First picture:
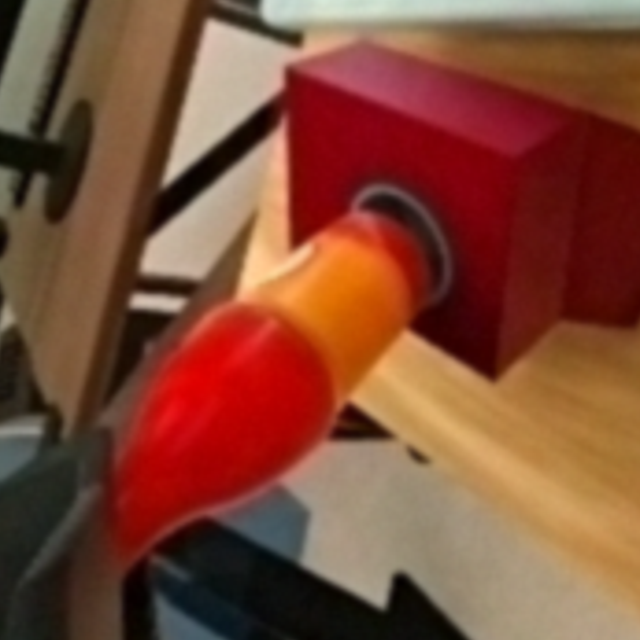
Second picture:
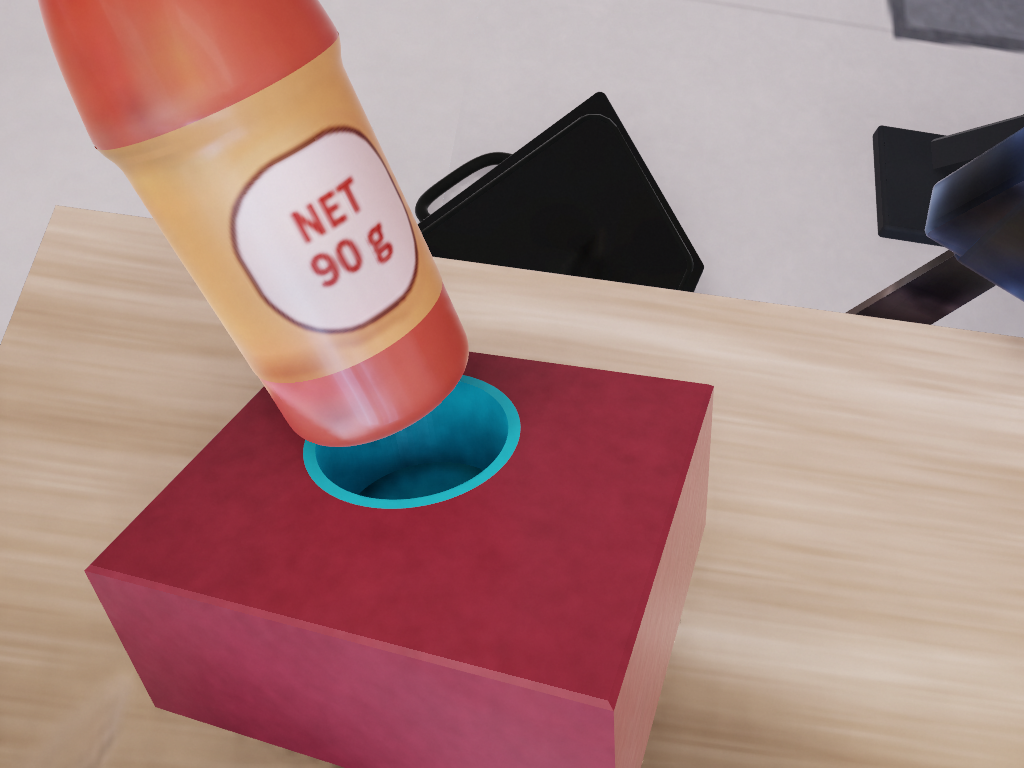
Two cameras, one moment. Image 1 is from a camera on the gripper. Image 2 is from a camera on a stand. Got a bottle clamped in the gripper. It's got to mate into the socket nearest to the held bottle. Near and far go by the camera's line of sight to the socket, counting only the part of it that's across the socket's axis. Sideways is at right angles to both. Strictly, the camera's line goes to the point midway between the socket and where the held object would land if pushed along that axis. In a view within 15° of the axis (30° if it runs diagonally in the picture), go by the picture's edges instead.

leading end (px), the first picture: (380, 261)
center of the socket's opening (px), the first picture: (397, 247)
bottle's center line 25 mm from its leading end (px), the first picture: (332, 309)
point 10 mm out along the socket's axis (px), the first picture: (372, 262)
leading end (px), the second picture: (386, 392)
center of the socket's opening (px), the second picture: (412, 433)
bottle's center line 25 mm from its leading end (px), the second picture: (316, 264)
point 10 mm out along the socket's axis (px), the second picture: (403, 386)
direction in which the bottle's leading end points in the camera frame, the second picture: [0.35, 0.77, 0.53]
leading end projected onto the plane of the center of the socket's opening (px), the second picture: (395, 437)
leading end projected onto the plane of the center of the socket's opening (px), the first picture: (404, 246)

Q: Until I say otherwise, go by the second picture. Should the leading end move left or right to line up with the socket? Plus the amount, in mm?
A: 2.9 mm right

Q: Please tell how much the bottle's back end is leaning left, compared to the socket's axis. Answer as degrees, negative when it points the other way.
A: 15

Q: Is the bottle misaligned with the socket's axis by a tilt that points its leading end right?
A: yes

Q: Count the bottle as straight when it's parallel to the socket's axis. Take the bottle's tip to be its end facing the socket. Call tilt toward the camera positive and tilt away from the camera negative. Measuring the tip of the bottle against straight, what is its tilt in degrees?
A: +4°

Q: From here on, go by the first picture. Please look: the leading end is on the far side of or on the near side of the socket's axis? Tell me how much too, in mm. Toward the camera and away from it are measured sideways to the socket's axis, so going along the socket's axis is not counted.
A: 2.8 mm to the near side
